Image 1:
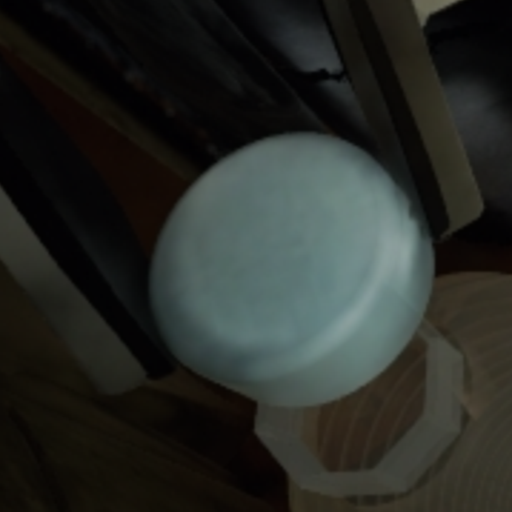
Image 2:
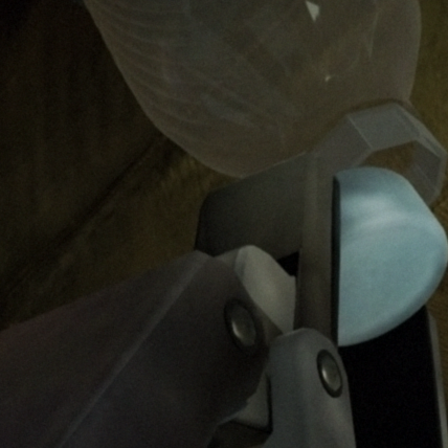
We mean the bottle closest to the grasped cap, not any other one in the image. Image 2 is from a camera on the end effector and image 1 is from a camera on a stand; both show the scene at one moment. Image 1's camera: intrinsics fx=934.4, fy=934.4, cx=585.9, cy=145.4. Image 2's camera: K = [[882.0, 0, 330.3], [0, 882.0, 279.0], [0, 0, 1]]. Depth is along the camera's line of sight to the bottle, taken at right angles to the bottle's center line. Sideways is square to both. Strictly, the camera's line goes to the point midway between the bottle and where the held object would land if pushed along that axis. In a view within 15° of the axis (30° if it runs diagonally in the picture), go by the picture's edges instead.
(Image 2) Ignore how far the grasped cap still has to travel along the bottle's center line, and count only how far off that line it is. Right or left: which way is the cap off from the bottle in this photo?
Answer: It's off to the left.
